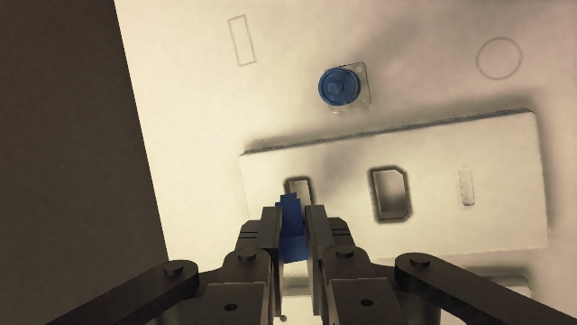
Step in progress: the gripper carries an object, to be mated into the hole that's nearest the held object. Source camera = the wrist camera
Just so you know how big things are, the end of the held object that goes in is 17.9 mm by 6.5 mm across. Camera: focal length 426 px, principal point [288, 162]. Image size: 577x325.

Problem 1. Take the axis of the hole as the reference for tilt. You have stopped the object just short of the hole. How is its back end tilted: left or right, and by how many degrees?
Right, 15°

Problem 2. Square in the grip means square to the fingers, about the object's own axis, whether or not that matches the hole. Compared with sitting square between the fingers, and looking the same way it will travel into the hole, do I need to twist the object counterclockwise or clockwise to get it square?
clockwise

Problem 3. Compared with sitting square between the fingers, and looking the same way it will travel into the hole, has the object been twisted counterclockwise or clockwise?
counterclockwise

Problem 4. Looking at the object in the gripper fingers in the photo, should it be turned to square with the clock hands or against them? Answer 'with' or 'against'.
with

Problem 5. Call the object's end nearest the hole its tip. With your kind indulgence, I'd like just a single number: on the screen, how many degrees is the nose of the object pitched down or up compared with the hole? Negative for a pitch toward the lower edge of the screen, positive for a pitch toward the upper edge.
+11°
